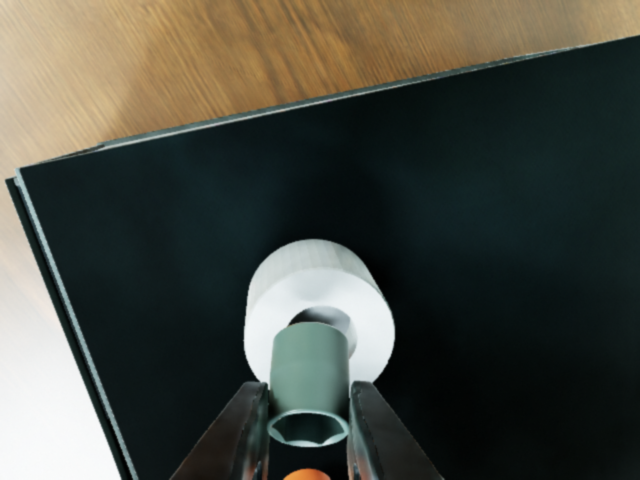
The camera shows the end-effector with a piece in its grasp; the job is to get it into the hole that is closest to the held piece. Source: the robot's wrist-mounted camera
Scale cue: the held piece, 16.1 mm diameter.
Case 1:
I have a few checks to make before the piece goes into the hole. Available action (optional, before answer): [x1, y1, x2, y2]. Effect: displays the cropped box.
[160, 170, 470, 480]
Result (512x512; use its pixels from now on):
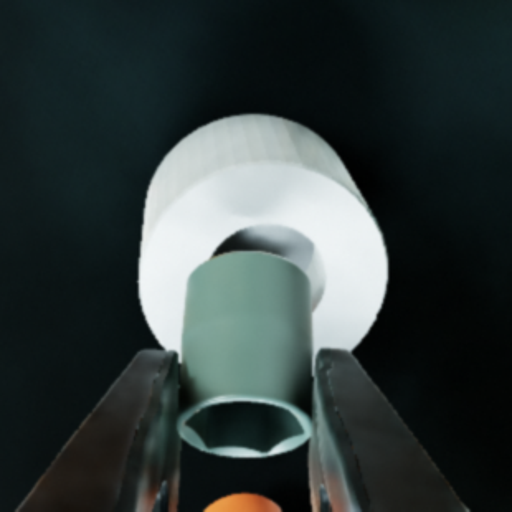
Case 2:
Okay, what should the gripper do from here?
Tilt the piece's back end 11° right and 28° to the near side, pivoting on its leading end. Shift the piece 2.3 mm right and 7.5 mm to the far side. Then slide it straight in.
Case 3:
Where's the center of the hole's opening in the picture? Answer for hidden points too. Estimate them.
[265, 280]
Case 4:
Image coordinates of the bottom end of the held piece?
[249, 284]
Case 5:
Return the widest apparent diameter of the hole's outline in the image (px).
124 px
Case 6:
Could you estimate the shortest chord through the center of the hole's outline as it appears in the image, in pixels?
111 px
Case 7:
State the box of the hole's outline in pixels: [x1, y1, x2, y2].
[203, 223, 326, 335]
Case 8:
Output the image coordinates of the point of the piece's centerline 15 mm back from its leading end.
[245, 395]
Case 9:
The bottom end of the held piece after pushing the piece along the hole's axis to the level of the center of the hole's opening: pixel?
[240, 238]
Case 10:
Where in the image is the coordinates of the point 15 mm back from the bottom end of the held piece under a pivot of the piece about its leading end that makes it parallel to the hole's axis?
[260, 348]
